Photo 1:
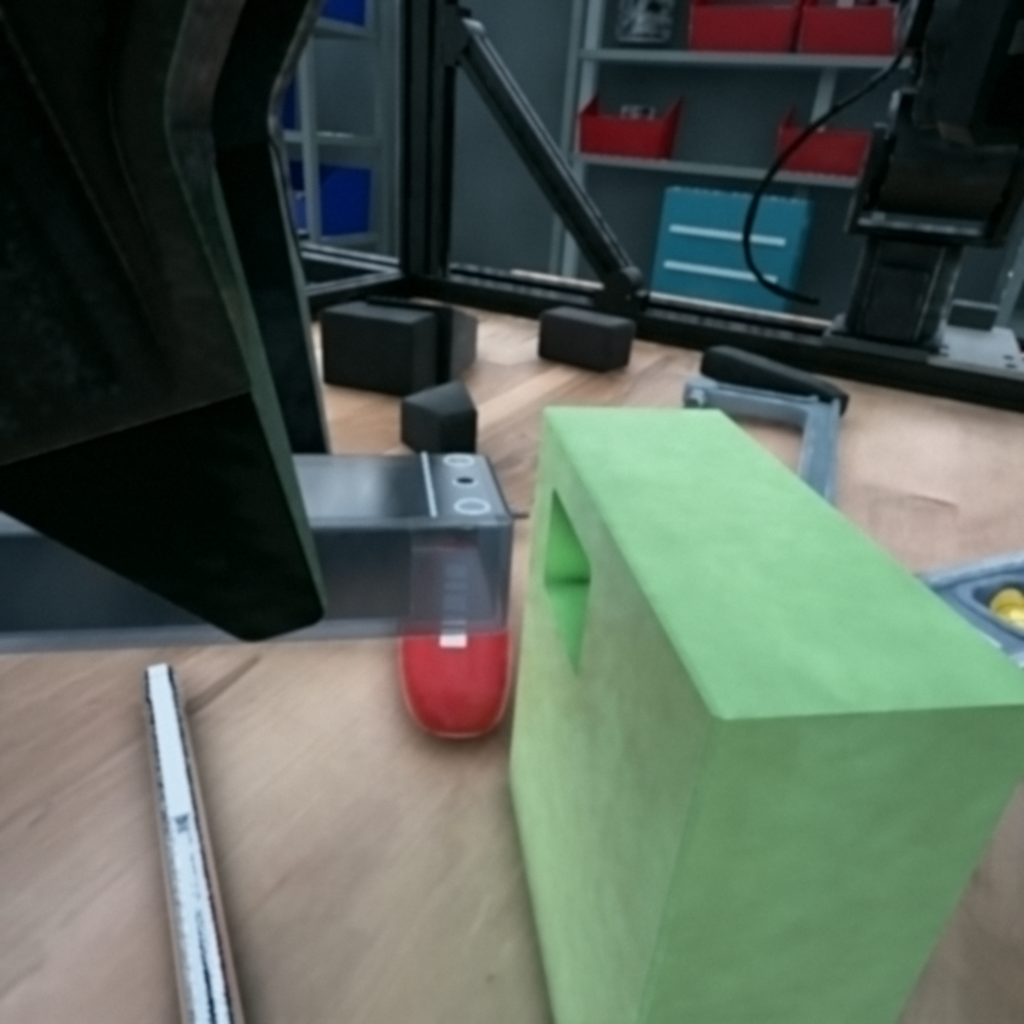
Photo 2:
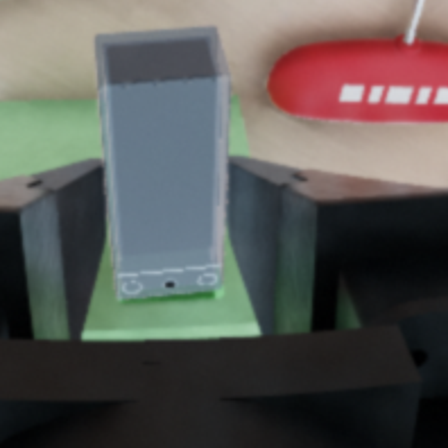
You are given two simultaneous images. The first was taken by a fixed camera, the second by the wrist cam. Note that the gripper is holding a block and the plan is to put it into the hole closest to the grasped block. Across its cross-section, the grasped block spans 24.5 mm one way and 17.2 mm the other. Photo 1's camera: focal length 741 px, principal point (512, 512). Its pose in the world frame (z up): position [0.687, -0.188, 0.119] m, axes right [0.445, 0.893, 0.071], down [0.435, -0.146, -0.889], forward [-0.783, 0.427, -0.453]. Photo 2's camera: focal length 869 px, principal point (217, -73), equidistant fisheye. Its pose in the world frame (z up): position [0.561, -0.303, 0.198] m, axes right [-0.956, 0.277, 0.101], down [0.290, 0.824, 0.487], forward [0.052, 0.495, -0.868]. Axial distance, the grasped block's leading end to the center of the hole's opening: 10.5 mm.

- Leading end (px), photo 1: (498, 537)
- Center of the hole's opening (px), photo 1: (564, 576)
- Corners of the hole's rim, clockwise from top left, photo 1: (553, 483), (592, 568), (576, 681), (542, 582)
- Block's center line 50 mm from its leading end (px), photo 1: (117, 545)
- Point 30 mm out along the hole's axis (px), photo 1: (359, 580)
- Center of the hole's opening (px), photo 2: (169, 271)
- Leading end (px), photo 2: (165, 268)
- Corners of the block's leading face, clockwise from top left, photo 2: (110, 246), (211, 236), (223, 291), (116, 302)
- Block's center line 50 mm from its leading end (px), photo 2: (161, 109)
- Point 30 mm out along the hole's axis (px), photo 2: (168, 190)
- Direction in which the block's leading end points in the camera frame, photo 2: [-0.02, 0.88, 0.48]
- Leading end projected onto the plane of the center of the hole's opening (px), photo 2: (166, 295)
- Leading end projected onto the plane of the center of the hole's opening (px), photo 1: (571, 537)
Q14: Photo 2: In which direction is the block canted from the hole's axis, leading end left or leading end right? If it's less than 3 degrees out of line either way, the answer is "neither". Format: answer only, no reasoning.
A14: neither
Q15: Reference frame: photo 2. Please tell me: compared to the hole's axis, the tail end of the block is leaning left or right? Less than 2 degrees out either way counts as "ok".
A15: ok
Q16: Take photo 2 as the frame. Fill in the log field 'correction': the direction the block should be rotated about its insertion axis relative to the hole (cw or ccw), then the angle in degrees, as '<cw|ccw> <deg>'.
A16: cw 3
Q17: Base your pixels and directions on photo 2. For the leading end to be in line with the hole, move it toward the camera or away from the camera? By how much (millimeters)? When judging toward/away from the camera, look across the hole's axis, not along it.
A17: Away, 7.4 mm
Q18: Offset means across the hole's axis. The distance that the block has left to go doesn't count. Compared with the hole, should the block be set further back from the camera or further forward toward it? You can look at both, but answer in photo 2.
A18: Further back
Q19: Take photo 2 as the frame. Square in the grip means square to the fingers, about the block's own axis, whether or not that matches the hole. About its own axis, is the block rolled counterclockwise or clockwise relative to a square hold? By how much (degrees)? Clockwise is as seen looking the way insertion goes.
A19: Counterclockwise, 6 degrees
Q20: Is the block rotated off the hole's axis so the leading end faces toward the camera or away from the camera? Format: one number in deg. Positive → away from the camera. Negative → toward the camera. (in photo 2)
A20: 0
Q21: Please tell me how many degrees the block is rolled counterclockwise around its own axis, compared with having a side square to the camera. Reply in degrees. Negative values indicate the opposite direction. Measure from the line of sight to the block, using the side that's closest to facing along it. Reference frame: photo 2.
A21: 6
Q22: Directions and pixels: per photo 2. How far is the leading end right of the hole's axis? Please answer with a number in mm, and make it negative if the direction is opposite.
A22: -0.8
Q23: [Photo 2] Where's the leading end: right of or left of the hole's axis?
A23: Left
